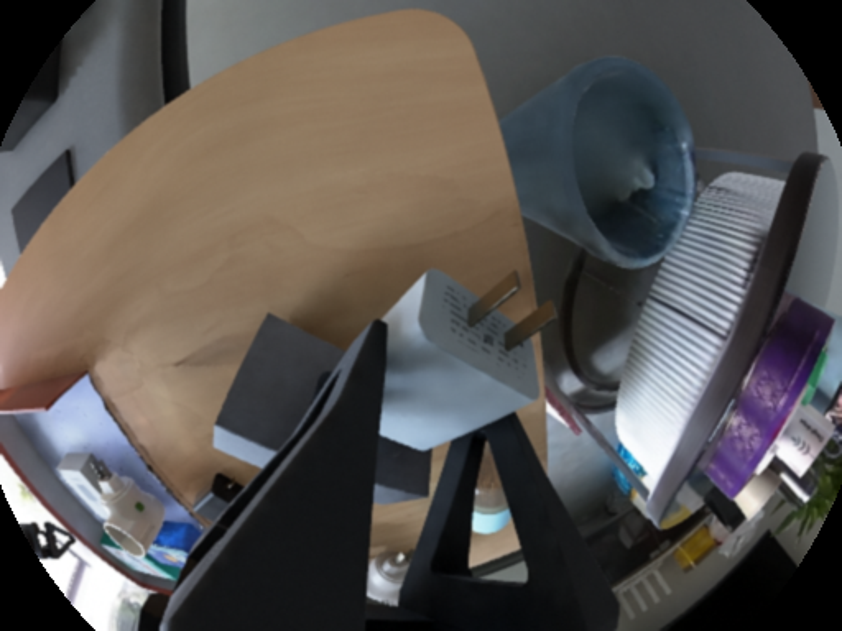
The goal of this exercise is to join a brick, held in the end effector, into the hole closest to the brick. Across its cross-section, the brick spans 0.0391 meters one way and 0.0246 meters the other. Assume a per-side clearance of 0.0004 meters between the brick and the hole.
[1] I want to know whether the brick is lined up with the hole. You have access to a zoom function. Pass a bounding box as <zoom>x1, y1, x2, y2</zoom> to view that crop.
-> <zoom>240, 201, 670, 631</zoom>
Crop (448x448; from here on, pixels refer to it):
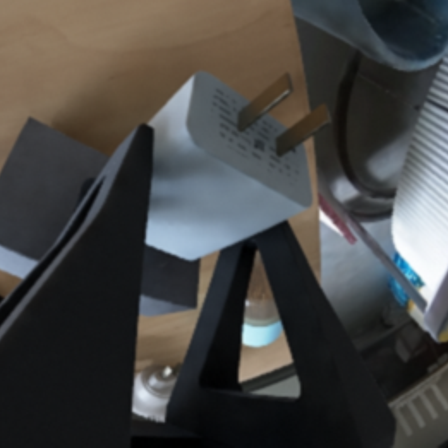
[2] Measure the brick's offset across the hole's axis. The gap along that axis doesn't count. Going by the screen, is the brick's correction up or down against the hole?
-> The correction is up on the screen.
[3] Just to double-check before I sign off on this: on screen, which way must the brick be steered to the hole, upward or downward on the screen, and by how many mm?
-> Upward, 2.2 mm
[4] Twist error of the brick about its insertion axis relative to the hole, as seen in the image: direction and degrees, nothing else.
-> clockwise 3°
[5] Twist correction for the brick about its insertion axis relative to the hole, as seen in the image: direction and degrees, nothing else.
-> counterclockwise 3°
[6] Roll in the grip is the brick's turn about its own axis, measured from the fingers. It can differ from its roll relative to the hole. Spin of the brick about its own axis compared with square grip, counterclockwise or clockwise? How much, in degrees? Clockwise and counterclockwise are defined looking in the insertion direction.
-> 1° clockwise
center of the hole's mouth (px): [126, 223]
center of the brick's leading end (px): [153, 212]
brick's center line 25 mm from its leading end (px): [199, 181]
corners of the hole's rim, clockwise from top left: [85, 174], [174, 212], [167, 269], [66, 234]
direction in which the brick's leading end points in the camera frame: [-0.58, 0.54, 0.61]
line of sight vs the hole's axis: 32°
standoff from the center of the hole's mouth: 17.5 mm
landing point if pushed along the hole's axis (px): [130, 227]
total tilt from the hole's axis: 0°
